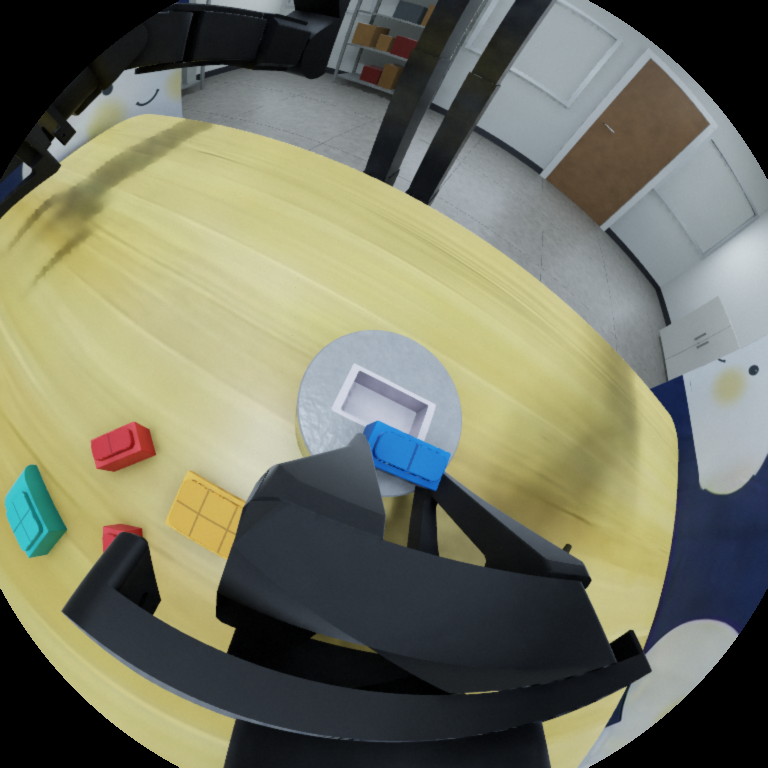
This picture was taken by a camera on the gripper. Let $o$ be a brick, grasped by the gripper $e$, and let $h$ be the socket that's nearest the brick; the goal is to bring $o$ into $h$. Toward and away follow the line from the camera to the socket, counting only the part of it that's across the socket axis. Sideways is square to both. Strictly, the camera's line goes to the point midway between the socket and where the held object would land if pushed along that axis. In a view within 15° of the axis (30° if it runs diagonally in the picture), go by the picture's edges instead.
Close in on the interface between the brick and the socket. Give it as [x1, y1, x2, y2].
[270, 310, 520, 560]
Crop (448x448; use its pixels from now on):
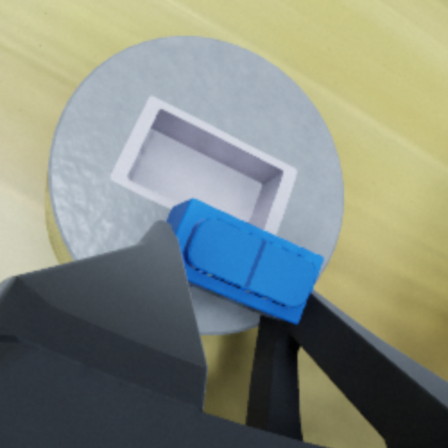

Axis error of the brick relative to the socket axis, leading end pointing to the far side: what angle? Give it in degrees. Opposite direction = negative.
6.3

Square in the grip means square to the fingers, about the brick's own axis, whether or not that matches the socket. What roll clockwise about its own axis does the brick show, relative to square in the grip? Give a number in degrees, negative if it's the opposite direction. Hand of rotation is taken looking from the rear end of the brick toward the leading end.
0.4

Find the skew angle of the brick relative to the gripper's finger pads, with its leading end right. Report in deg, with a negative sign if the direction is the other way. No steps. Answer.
0.1

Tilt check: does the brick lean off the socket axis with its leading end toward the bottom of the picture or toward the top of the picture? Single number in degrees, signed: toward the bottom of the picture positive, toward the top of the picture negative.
-4.4

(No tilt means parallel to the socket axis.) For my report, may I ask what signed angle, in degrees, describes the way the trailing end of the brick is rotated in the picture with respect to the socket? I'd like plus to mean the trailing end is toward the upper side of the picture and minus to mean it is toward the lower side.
-4.4°

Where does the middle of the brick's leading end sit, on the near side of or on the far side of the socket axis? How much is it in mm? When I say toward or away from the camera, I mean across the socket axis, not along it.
10.5 mm to the near side

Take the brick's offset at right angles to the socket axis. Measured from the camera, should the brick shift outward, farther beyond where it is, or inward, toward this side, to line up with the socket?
Outward
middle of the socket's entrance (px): (209, 174)
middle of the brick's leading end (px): (220, 262)
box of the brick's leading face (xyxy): [146, 204, 289, 316]
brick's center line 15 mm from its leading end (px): (240, 263)
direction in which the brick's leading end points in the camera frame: [-0.25, 0.22, 0.94]
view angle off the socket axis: 24.0 deg
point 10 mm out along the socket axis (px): (222, 163)
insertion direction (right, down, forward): [-0.30, 0.33, 0.89]
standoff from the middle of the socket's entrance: 3.9 mm
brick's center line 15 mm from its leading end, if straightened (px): (244, 254)
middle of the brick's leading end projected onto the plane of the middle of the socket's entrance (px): (215, 264)
